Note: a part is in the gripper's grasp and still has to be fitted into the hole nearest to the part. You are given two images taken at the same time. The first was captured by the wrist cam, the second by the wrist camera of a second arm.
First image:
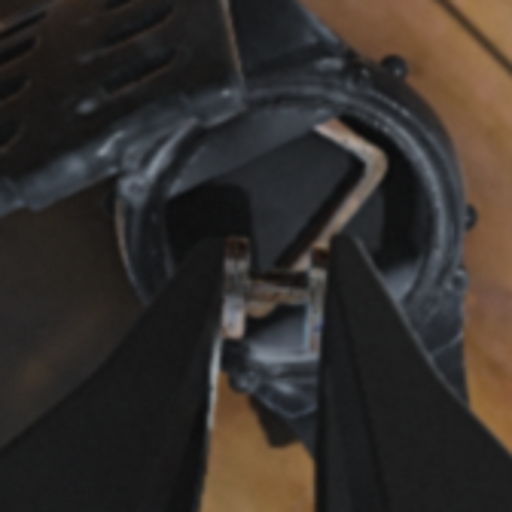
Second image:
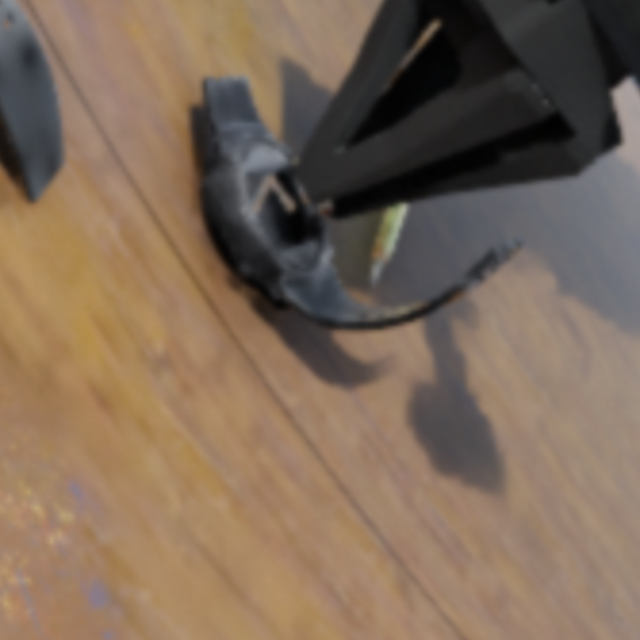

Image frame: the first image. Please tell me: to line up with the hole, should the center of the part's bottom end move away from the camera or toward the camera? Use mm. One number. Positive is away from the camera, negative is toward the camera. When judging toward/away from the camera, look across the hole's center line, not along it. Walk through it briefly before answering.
The first image: leading end at (277, 286), hole at (297, 237)
The second image: leading end at (308, 189), hole at (284, 205)
Let g be the gap along the axis, d the offset away from the first image's camera, and s the offset to the right in the first image
s ≈ -3.4 mm
In the first image it looks 5.5 mm out along the axis: 0.45 g + 0.89 d + 0.03 s = 5.5
In the second image it looks 8.6 mm out along the axis: 0.88 g + 0.2 d - 0.42 s = 8.6
Solving: g = 7.6 mm, d = 2.5 mm
So: -2.5
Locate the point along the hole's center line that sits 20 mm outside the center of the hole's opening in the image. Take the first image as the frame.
(311, 318)
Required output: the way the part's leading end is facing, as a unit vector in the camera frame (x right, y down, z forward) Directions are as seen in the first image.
[0.05, -0.32, 0.95]
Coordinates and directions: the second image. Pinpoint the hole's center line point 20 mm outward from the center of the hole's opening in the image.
(337, 176)
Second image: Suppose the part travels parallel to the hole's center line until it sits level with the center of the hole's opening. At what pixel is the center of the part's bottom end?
(288, 200)
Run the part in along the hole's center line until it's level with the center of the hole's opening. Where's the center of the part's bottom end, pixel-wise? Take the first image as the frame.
(274, 258)
